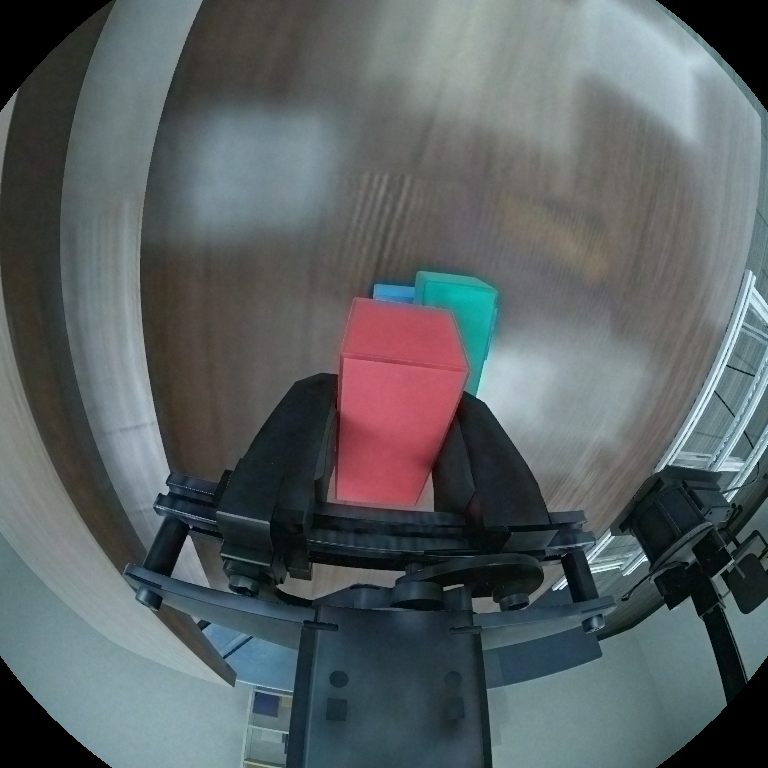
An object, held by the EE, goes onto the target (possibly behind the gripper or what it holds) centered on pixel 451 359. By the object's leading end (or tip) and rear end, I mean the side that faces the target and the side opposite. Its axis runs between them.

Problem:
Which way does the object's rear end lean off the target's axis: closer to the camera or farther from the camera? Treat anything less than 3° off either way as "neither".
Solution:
farther

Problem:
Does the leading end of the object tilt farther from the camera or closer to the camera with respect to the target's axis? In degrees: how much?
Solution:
10° closer

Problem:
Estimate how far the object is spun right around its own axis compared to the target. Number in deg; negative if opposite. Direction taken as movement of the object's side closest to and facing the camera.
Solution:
3

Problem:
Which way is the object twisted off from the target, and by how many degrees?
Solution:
Clockwise, 3°

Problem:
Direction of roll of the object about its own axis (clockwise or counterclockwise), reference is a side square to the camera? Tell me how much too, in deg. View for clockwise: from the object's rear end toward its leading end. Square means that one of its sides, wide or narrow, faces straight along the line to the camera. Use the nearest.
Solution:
7° clockwise

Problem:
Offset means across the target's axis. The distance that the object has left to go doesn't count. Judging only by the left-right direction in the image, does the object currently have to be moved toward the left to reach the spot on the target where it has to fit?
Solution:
No

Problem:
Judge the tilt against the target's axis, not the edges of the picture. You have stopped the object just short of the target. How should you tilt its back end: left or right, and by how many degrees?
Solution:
Right, 6°

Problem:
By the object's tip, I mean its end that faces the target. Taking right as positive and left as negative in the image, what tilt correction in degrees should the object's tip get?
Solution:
-6°

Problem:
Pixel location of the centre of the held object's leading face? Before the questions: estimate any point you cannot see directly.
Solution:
(389, 383)

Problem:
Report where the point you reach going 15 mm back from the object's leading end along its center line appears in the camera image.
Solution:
(388, 415)

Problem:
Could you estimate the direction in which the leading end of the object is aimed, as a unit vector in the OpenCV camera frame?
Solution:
[0.03, -0.64, 0.77]

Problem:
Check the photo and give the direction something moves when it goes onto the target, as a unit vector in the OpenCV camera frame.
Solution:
[-0.03, -0.47, 0.88]

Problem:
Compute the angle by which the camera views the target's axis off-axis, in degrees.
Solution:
27

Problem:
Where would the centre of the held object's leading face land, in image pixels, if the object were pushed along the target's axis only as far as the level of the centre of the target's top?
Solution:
(387, 359)
